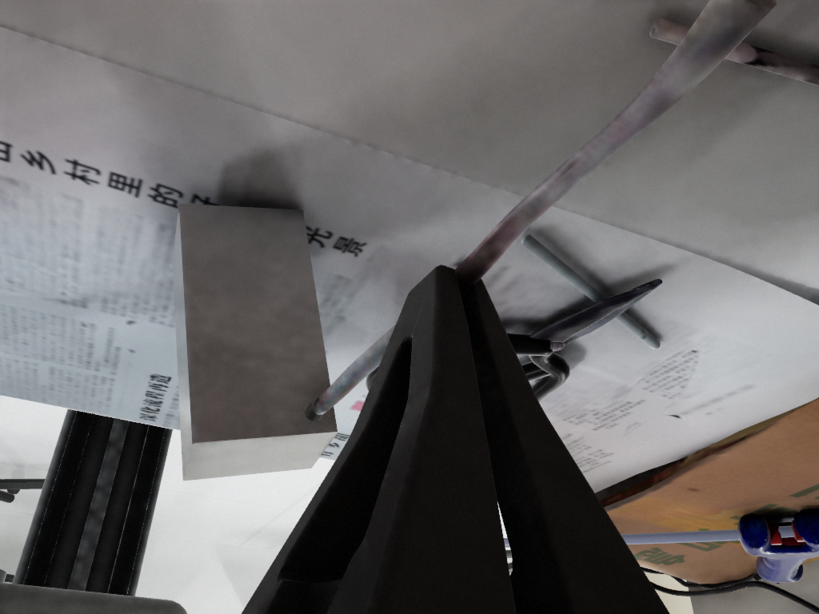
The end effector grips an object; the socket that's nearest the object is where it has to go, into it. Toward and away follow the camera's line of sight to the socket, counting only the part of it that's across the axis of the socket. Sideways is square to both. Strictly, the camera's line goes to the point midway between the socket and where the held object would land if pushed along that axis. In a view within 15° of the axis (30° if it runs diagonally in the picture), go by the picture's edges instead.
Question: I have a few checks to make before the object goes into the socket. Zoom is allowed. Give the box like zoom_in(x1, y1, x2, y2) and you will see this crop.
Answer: zoom_in(280, 340, 380, 440)
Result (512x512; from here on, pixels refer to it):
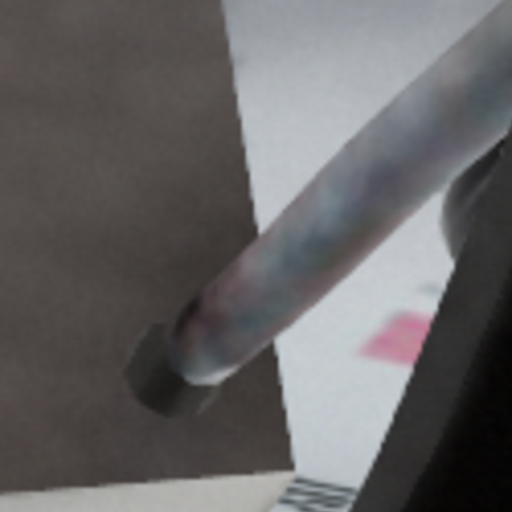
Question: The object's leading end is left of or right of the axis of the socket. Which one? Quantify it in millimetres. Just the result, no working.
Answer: 0.6 mm right
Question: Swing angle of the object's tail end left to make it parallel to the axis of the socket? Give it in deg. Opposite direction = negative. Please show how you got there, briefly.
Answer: Leading end at (200, 346)
30 mm back along its center line: (403, 154)
If it were straight, that would be at (340, 120)
The difference has a component of 71.5 px right
At about 19.98 px/mm, that's 71.5 / 19.98 = 3.6 mm
Its tail end leans asin(3.6 / 30) = 7° that way, so its leading end points left
Final answer: +7
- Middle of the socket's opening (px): (174, 369)
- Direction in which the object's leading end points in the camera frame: [-0.44, 0.43, 0.79]
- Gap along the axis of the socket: 6.0 mm
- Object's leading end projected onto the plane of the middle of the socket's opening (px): (176, 385)
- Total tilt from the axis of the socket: 7 degrees
